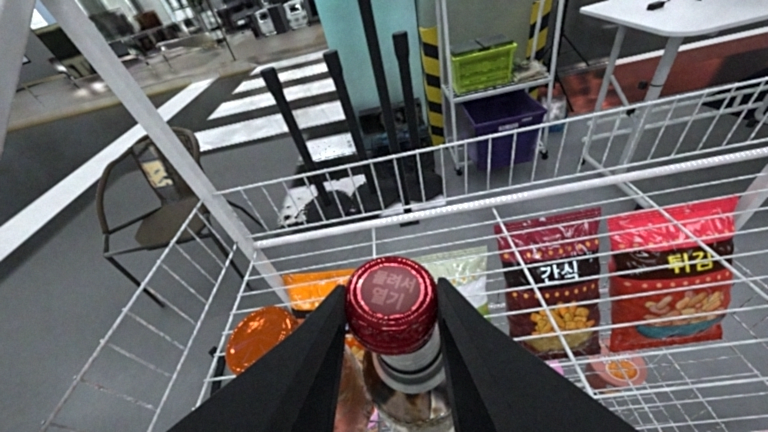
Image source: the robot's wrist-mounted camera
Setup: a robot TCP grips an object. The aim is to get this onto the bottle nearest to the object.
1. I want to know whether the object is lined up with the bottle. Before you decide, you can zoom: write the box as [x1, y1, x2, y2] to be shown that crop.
[260, 222, 470, 432]
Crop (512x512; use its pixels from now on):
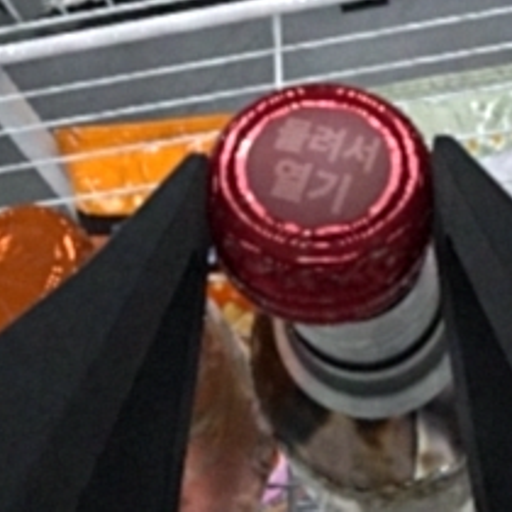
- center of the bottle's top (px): (351, 247)
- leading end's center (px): (321, 219)
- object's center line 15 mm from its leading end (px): (318, 165)
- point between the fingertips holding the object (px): (319, 172)
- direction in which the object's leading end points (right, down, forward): [0.05, 0.78, 0.62]
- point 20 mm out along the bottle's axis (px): (334, 195)
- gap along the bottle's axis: 0.022 m
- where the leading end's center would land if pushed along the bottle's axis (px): (342, 274)
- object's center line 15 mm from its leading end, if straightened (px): (304, 172)
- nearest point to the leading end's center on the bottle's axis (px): (332, 190)
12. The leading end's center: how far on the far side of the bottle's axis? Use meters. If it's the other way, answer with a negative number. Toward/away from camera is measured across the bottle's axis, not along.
-0.005
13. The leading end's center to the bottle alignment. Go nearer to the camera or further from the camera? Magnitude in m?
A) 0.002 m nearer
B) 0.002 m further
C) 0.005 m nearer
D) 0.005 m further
D
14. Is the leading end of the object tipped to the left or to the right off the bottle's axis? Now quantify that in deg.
left, 9°
